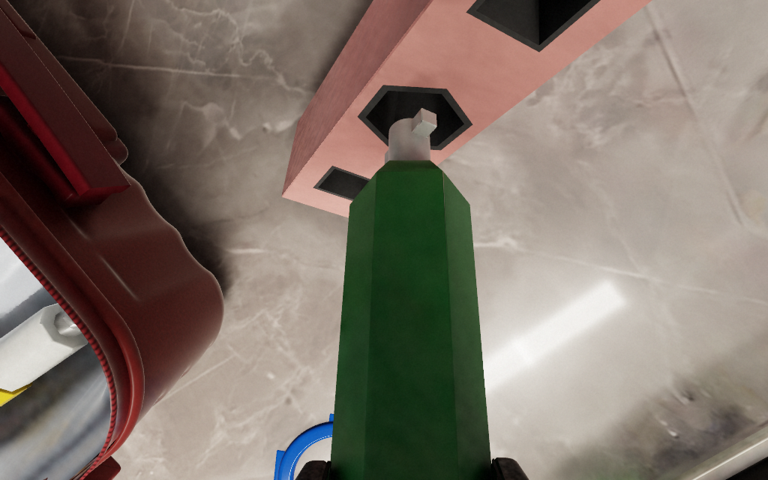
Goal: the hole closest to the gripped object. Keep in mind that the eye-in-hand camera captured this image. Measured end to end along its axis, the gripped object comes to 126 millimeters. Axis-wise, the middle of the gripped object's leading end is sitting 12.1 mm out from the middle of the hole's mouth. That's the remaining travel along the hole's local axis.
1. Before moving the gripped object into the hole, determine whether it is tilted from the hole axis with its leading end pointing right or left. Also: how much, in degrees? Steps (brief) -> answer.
Leading end at (409, 132)
50 mm back along its center line: (409, 284)
If it were straight, that would be at (390, 295)
The difference has a component of 17.4 px right
At about 4.01 px/mm, that's 17.4 / 4.01 = 4.3 mm
Its rear end leans asin(4.3 / 50) = 5° that way, so its leading end points left
So: left, 5 degrees

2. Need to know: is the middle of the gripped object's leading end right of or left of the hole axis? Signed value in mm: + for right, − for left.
-1.2

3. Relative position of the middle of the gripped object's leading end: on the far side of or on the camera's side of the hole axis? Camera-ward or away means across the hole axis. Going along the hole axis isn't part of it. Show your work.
Leading end at (409, 132), hole at (414, 120)
Gap along the axis ≈ 12.1 mm
Pushed straight in, it lands at (413, 99)
Its miss has a component of 21.0 px towards the camera
Scale that way ≈ 2.0 px/mm
Offset = 21.0 / 2.0 = 10.5 mm
So: camera's side

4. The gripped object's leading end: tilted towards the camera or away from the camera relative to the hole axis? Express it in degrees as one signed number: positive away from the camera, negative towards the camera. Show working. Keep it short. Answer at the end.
If it were straight, the gripped object would be seen about 55° from end-on
It's seen about 46° from end-on
Its rear end leans 55 - 46 = 9° towards the camera, so its leading end points away from the camera
So: 9
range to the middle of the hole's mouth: 16.3 cm
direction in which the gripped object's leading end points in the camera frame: [0.02, -0.85, 0.52]
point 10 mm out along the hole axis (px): (411, 146)
